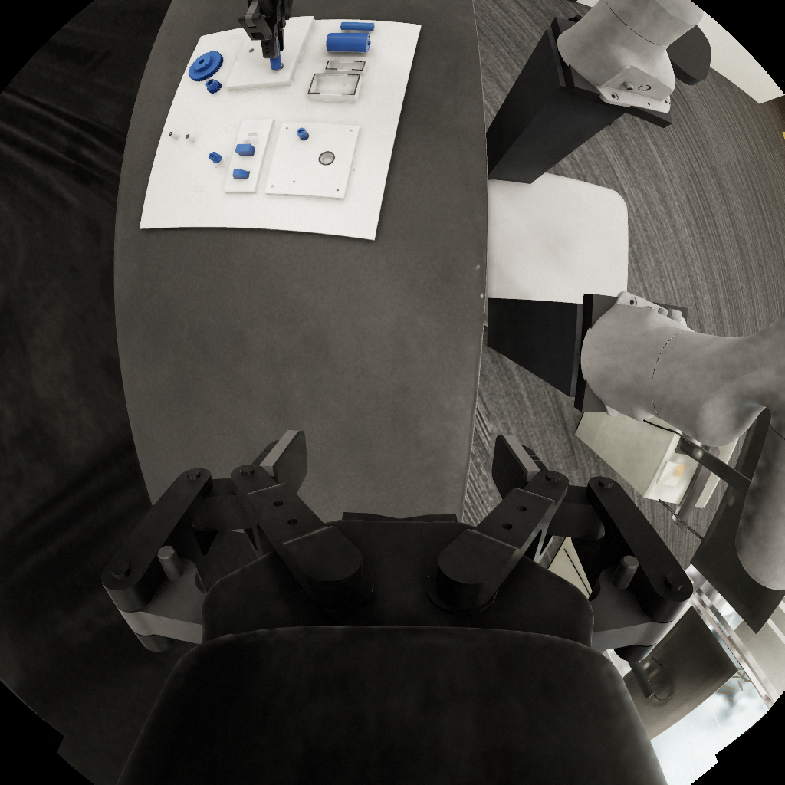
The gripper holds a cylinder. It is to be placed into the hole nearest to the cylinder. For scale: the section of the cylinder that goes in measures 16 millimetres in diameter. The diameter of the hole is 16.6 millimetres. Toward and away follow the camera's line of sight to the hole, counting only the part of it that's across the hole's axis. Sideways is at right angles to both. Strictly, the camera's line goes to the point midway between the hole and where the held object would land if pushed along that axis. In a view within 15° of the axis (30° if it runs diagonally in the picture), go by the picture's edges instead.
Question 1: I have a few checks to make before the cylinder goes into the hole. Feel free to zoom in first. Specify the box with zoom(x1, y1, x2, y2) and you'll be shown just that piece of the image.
zoom(240, 10, 340, 110)
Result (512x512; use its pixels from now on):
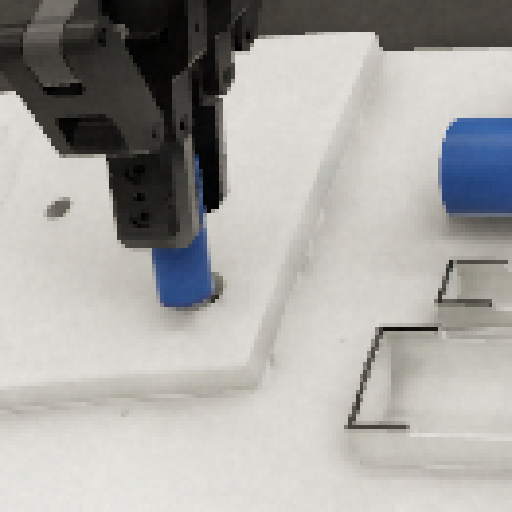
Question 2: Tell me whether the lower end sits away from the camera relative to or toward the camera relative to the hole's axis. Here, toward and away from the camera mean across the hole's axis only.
toward
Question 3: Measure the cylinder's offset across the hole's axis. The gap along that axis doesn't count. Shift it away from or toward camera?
Away
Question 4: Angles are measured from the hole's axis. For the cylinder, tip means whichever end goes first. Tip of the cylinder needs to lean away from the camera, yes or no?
Yes
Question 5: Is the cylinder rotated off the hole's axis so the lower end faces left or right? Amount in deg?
left, 16°
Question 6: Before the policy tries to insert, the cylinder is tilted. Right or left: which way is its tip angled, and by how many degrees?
Left, 16 degrees
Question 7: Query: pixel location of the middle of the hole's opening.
(196, 291)
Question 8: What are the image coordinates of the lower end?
(186, 296)
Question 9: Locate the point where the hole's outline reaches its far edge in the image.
(187, 275)
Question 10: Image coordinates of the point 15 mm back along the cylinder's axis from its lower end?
(181, 257)
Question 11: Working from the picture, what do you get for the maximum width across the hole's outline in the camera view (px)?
59 px
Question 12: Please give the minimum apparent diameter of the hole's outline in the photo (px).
36 px
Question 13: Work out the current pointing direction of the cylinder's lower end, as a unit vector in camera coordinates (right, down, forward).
[-0.14, 0.05, 0.99]
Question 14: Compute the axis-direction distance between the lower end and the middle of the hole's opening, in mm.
5.9 mm
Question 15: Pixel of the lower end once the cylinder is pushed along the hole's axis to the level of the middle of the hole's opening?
(192, 306)
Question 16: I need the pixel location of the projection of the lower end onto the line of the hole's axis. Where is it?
(190, 280)
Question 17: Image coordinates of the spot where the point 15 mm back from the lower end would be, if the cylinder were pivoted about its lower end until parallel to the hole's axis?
(170, 268)
